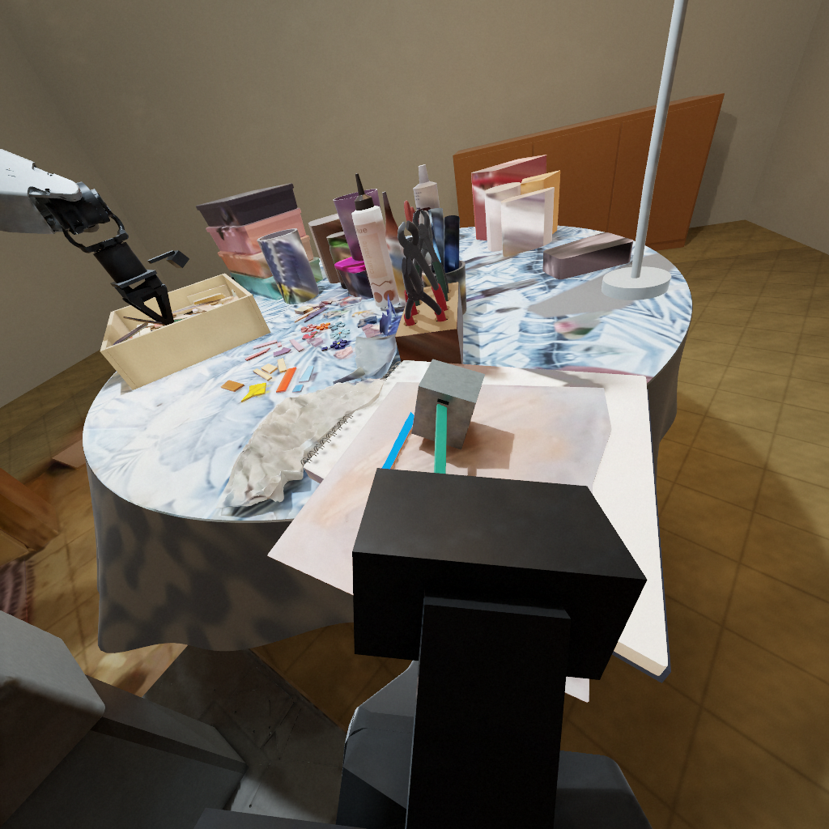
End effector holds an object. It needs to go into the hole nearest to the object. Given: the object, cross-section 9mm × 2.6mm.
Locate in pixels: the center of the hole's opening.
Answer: (443, 401)

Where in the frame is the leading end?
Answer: (441, 406)

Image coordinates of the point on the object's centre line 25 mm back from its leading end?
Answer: (441, 426)

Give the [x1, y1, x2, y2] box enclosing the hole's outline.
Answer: [437, 398, 449, 405]

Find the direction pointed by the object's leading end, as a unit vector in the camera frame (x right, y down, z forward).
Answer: [0.08, -0.66, 0.75]

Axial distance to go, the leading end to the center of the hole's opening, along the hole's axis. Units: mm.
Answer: 4 mm

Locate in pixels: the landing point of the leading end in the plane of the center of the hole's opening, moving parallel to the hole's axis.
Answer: (442, 403)

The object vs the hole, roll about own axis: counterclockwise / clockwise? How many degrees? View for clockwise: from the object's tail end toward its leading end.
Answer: Unclear from this view: probably between 19 degrees clockwise and 11 degrees counterclockwise. I'd look again from closer, or from another side.

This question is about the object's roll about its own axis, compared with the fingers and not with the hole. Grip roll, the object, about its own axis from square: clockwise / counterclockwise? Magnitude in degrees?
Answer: Hard to tell from this view: probably between 35 degrees clockwise and 4 degrees clockwise. I'd look again from closer, or from another side.

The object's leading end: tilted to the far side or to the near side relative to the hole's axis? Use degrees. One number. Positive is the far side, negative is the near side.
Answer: 4

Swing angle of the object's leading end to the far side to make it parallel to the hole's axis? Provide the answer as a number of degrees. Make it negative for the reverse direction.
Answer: -4

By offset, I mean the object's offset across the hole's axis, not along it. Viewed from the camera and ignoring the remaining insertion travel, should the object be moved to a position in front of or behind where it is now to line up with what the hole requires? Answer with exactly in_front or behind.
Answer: in_front

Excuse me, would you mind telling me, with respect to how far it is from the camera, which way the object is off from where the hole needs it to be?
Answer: Too far from the camera
